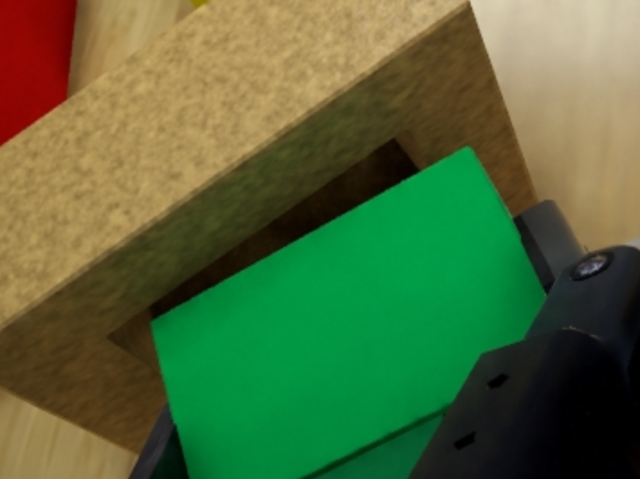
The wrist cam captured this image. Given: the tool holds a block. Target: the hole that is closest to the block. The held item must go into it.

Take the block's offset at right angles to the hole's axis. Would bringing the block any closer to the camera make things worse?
Yes
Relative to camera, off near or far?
Near
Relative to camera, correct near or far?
Far
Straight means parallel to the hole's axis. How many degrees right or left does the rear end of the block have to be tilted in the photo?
10° right.
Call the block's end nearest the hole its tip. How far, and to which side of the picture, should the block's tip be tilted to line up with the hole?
10° to the left
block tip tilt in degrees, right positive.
10
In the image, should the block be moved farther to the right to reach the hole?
No
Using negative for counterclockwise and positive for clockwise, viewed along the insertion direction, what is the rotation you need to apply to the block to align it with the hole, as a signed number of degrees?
+4°
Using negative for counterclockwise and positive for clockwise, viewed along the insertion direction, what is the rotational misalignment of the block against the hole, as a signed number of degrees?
-4°
